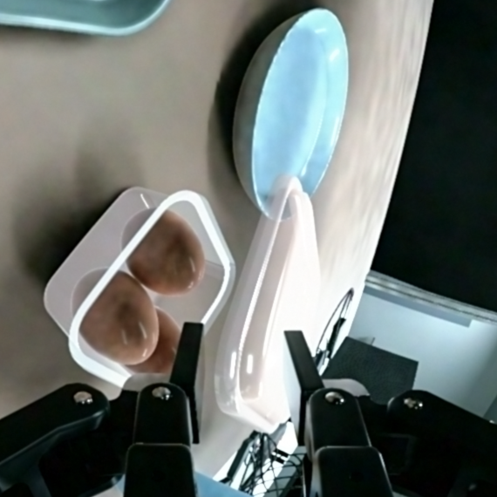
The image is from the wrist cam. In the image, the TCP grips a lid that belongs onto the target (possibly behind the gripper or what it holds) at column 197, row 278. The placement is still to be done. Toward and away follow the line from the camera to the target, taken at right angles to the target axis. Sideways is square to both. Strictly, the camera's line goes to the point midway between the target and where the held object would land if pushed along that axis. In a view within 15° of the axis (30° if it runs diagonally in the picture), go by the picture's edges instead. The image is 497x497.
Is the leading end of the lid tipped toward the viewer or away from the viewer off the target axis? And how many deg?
Toward, 3°

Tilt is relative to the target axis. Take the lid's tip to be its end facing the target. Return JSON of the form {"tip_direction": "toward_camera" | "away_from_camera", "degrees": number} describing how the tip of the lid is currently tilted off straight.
{"tip_direction": "toward_camera", "degrees": 3}

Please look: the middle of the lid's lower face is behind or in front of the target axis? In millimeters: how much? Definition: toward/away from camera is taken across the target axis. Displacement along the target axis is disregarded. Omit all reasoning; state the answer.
Behind, 2.1 mm

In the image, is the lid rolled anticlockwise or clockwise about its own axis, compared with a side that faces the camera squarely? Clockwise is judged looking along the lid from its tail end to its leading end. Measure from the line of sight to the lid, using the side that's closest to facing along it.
Clockwise

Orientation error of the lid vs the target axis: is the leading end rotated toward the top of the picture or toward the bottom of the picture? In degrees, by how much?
Down, 15°

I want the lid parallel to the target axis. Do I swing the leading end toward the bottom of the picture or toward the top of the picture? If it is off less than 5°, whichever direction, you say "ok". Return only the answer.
Up
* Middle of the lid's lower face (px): (273, 315)
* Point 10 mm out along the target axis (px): (213, 286)
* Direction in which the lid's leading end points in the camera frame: [-0.97, -0.07, 0.24]
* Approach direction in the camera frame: [-0.89, -0.27, 0.38]
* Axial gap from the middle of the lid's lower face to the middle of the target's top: 41.5 mm
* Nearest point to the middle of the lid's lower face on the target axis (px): (272, 314)
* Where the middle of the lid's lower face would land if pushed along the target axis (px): (199, 279)
